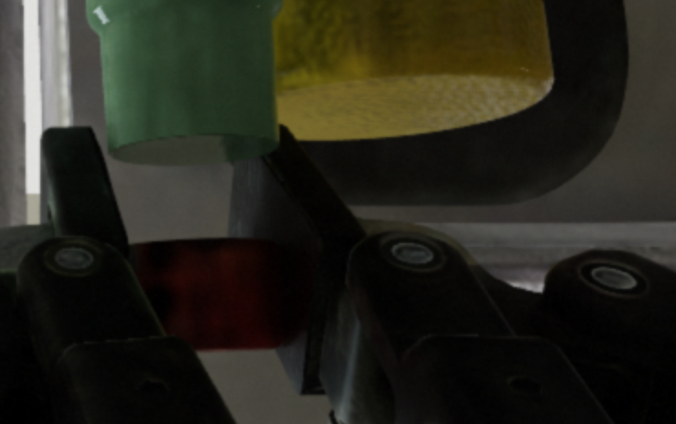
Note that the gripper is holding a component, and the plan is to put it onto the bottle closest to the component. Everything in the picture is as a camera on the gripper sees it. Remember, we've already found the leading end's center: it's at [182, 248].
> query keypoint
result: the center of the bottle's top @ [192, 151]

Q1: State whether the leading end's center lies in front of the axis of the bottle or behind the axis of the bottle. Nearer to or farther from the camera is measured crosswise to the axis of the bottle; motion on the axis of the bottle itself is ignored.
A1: behind

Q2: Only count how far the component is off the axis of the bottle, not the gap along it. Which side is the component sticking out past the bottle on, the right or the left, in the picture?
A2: left

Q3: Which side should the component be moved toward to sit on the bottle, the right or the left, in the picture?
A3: right

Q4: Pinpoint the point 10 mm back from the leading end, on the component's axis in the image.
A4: [189, 325]

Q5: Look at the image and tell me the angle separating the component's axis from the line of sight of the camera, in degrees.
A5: 84 deg

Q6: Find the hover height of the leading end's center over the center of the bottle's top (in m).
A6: 0.012 m

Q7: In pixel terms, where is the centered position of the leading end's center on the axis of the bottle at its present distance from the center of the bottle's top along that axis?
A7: [198, 243]

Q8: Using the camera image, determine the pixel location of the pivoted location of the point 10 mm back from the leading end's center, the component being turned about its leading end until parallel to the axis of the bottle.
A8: [187, 325]

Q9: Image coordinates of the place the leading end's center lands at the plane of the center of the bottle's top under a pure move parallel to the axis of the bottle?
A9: [177, 159]
